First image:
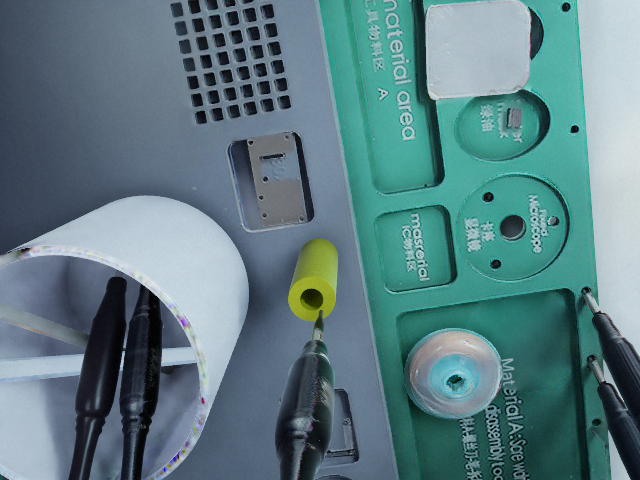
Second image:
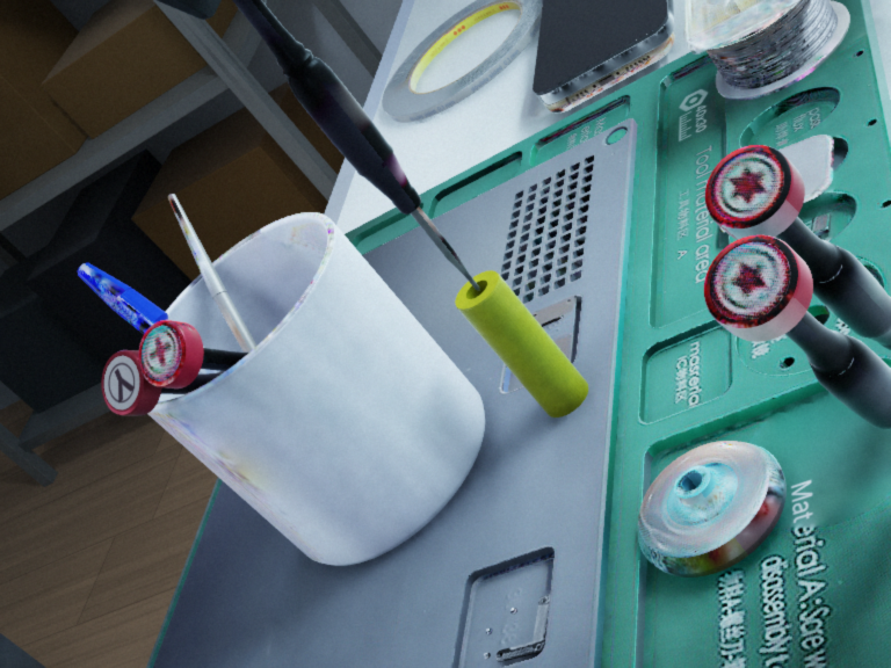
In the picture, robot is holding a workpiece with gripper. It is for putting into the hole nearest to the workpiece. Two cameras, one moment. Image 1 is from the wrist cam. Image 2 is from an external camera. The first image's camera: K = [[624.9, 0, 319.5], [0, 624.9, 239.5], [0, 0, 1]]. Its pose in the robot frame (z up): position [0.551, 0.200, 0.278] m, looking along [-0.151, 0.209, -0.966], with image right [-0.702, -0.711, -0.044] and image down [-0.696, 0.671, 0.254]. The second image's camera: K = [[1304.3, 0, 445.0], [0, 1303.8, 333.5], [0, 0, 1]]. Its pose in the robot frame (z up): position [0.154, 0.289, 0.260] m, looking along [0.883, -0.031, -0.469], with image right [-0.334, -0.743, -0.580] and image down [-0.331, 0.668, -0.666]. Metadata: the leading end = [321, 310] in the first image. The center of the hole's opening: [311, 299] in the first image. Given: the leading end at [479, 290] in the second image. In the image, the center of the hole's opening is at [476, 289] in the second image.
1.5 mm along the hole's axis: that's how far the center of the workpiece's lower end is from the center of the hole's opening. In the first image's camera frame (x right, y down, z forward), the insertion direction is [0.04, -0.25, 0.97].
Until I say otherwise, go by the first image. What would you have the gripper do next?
Tilt the workpiece's tail end 2° further from the camera, pivoting on its leading end. Shift the workpiece 3.8 mm to the left and 2.9 mm nearer to the camera. Then slide it straight in.
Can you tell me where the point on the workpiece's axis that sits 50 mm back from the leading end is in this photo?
[312, 372]
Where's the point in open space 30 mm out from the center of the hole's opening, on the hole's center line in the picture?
[305, 334]
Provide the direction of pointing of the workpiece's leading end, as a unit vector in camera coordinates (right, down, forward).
[0.05, -0.22, 0.97]
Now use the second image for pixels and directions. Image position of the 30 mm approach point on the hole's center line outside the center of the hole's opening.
[418, 219]
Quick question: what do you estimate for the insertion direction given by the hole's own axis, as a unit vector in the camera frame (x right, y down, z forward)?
[0.58, 0.67, 0.47]
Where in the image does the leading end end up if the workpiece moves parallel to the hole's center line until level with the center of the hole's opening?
[482, 294]
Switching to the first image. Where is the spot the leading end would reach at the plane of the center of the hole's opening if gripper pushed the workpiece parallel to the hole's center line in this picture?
[321, 308]
